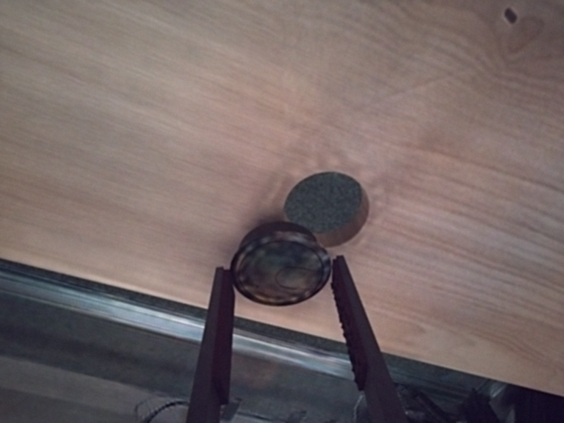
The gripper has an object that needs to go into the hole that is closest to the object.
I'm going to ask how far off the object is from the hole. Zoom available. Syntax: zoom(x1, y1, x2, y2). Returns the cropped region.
zoom(110, 30, 430, 350)
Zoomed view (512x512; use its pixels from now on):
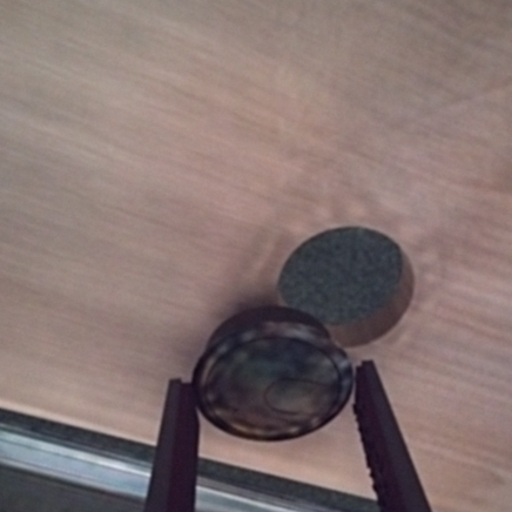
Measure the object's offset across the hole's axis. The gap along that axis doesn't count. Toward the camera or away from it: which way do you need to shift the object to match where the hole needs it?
Toward
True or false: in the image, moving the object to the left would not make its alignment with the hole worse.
False
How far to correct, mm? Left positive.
-28.0 mm
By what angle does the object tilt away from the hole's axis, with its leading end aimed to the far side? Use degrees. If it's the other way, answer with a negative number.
-6.5
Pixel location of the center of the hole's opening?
(345, 291)
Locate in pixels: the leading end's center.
(269, 358)
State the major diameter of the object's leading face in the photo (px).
131
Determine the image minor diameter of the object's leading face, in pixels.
99
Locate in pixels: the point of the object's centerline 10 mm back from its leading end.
(271, 379)
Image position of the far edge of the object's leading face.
(281, 403)
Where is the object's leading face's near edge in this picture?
(257, 306)
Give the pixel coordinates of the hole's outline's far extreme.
(353, 348)
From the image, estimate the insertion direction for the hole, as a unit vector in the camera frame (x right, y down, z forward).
[-0.04, -0.47, 0.88]
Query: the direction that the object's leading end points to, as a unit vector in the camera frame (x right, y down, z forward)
[-0.06, -0.56, 0.82]
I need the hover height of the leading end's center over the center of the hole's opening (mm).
10.1
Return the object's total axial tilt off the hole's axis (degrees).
6.5
